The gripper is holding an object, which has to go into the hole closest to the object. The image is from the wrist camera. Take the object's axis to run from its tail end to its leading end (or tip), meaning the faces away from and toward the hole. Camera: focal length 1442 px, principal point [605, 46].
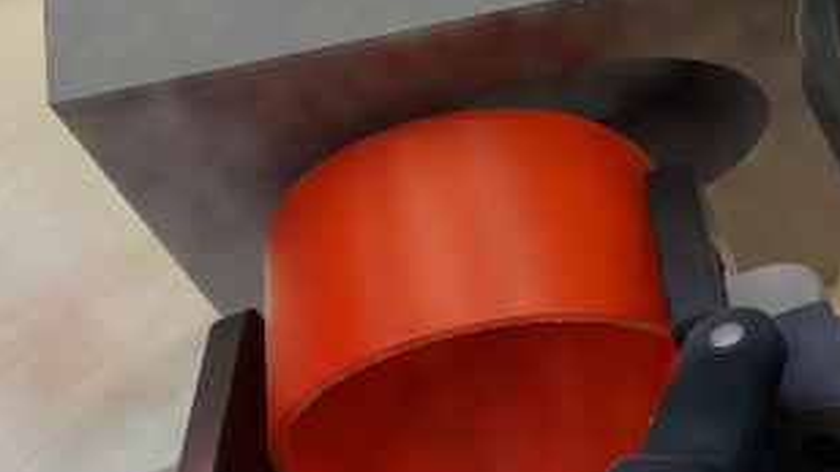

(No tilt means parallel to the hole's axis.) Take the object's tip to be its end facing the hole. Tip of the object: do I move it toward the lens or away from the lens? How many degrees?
Toward the lens, 8.8°
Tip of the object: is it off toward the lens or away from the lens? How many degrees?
Away from the lens, 8.8°
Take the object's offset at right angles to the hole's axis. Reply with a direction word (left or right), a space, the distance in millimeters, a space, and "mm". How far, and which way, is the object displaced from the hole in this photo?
left 18.4 mm
